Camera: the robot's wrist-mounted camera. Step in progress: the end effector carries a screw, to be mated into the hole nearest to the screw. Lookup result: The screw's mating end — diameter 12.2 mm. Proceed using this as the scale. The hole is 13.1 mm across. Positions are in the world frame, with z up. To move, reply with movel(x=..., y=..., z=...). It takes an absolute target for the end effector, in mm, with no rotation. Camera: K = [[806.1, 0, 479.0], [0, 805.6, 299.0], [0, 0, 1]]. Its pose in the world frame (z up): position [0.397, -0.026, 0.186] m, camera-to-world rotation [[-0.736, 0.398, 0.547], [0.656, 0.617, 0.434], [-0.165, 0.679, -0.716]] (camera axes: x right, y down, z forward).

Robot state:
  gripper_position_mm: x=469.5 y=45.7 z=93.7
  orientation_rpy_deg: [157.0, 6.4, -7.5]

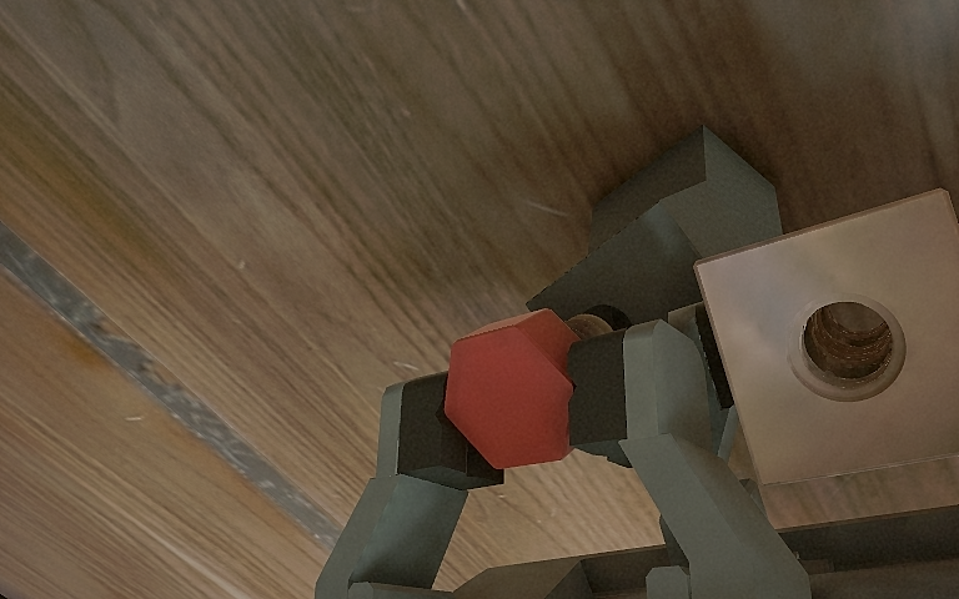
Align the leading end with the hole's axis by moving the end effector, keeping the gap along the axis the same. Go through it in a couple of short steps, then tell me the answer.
Now at x=469.5 y=45.7 z=93.7
Move by x=3.7 y=0.9 z=0.6
x: 469.5 + 3.7 = 473.2
y: 45.7 + 0.9 = 46.6
z: 93.7 + 0.6 = 94.3
=> movel(x=473.2, y=46.6, z=94.3)
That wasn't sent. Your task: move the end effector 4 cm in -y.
movel(x=469.5, y=5.7, z=93.7)
